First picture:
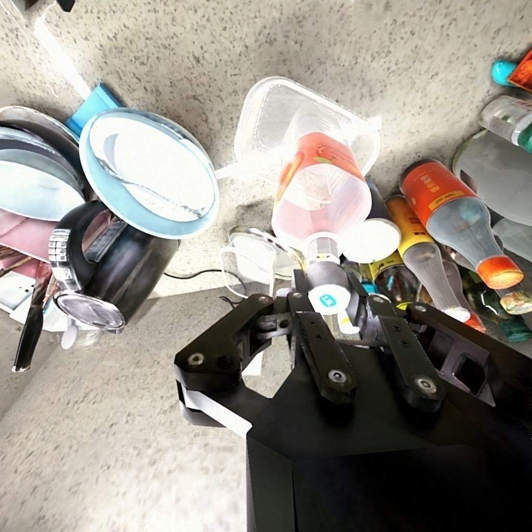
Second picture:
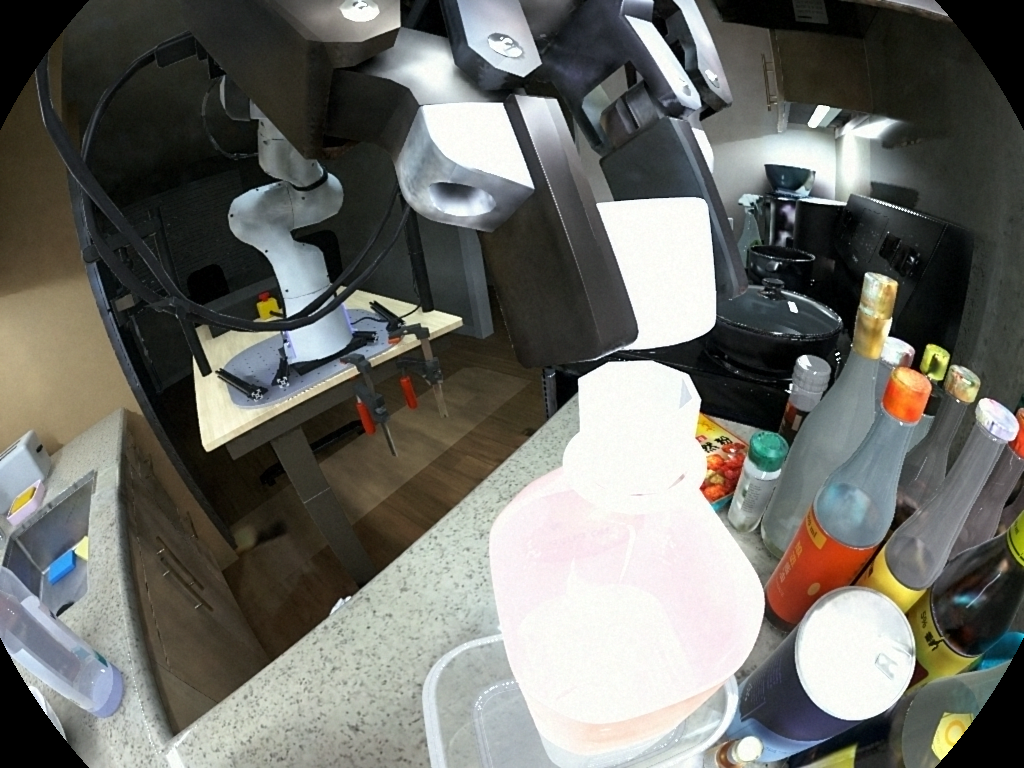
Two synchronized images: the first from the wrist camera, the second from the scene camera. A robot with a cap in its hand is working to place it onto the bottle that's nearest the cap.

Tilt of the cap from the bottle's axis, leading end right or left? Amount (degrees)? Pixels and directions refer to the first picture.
left, 2.8°
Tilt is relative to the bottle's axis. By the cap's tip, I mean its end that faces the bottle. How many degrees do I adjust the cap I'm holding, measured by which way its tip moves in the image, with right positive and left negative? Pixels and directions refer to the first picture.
2.8°
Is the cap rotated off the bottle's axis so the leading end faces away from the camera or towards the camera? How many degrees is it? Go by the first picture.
away, 5.0°
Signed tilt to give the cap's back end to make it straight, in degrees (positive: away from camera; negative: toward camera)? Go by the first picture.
+5.0°
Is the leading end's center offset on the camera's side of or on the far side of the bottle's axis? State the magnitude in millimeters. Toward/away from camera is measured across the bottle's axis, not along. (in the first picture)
camera's side, 1.8 mm
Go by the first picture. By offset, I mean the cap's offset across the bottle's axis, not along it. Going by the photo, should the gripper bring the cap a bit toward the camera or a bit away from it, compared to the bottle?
A bit away from the camera, 1.8 mm.
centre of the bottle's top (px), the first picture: (322, 265)
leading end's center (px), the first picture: (323, 277)
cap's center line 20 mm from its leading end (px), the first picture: (327, 298)
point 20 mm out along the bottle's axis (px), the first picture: (324, 285)
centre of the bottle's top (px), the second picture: (637, 388)
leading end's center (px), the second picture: (630, 322)
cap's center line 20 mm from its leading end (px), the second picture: (621, 213)
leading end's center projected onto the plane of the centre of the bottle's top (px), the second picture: (629, 386)
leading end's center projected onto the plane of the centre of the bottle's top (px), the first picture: (322, 263)
